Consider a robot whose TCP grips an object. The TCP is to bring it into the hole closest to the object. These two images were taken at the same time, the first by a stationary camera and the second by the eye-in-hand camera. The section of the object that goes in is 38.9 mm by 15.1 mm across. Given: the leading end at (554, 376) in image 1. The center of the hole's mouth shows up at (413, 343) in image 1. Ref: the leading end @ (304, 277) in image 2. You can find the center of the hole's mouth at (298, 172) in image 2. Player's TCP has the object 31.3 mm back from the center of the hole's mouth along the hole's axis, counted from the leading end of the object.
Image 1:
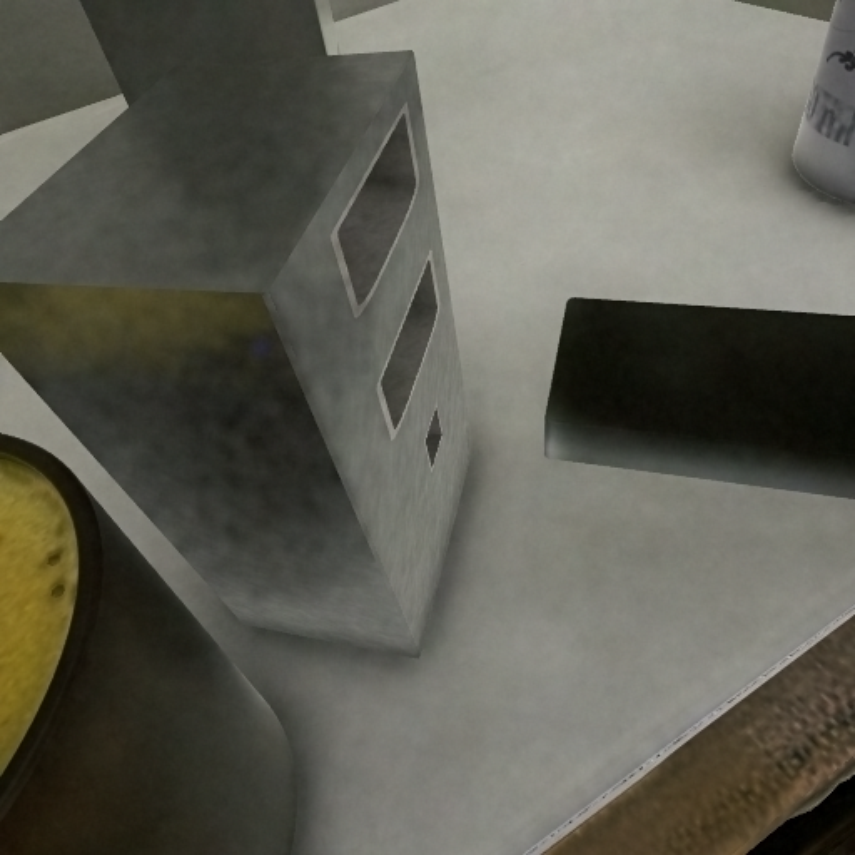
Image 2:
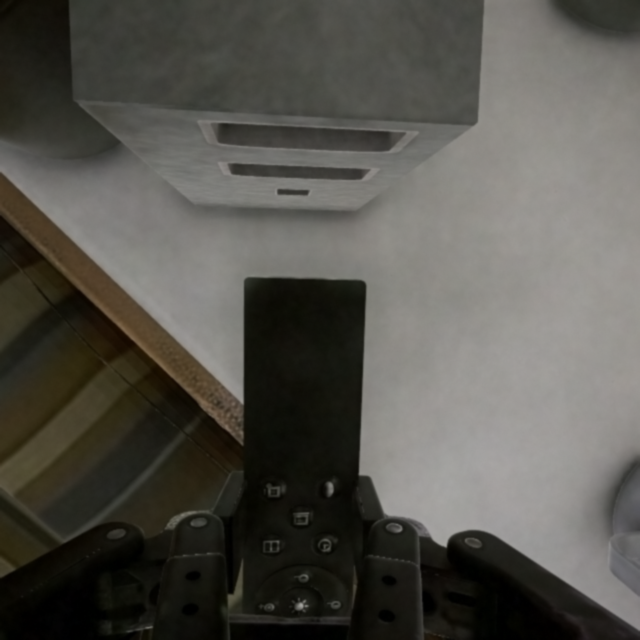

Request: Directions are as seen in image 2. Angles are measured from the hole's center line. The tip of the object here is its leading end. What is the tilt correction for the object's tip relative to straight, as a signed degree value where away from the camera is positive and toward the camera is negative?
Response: +2°

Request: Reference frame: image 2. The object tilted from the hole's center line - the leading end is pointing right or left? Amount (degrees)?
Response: right, 1 degree

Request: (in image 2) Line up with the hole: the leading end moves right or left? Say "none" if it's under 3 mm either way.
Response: none

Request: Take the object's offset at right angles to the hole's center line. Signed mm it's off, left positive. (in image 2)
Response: -2.3 mm

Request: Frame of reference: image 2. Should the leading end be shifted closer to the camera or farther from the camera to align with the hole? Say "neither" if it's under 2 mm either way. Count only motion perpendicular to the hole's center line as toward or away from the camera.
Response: closer

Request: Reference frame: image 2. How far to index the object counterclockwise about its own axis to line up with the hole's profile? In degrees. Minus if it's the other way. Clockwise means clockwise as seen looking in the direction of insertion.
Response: -1

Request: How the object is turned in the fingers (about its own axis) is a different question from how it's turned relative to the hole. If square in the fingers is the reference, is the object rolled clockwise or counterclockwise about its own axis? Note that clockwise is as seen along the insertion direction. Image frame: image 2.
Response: clockwise
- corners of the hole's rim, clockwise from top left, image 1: (429, 257), (438, 313), (395, 435), (380, 382)
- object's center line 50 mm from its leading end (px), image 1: (796, 401)
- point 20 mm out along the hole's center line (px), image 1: (501, 348)
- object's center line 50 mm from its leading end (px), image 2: (301, 422)
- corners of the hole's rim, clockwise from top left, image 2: (226, 162), (371, 169), (360, 180), (232, 175)
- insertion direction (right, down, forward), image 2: [0.02, -0.99, -0.11]
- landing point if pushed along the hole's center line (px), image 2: (306, 180)
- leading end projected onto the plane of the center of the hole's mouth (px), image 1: (423, 366)

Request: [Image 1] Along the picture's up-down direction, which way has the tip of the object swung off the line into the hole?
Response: Upward

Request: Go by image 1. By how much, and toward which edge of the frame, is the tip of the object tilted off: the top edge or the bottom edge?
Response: 2° toward the top edge

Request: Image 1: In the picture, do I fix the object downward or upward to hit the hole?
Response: Fix it upward in the picture.

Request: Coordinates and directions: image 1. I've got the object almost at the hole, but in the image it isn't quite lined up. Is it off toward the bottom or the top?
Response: bottom
